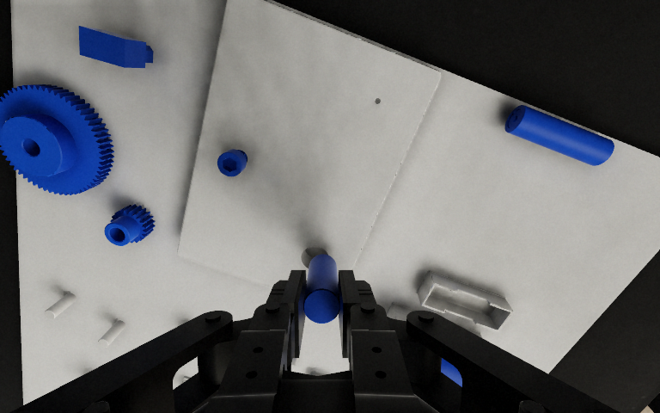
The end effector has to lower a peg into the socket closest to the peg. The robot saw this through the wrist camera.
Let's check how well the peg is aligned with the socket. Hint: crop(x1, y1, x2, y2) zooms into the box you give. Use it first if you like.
crop(250, 230, 390, 370)
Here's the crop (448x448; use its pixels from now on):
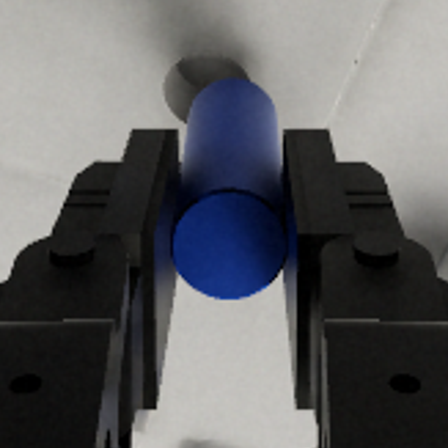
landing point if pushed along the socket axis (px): (236, 95)
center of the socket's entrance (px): (207, 91)
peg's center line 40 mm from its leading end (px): (230, 216)
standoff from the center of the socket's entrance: 8.5 mm
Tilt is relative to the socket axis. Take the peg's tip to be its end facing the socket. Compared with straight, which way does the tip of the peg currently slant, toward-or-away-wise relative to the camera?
Away from the camera
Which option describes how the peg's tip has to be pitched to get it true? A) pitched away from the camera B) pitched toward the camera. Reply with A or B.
B
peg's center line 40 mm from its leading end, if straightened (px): (208, 272)
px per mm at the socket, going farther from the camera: 4.5
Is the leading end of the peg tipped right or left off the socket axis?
left
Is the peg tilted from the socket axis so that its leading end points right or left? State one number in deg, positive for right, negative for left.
-2
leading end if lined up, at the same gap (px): (202, 116)
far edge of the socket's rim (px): (200, 129)
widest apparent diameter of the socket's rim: 89 px
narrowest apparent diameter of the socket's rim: 76 px
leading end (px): (232, 120)
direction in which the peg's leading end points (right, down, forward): [-0.01, -0.16, 0.99]
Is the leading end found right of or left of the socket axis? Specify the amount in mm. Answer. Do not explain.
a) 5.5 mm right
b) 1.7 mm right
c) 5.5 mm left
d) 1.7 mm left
a
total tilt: 14°
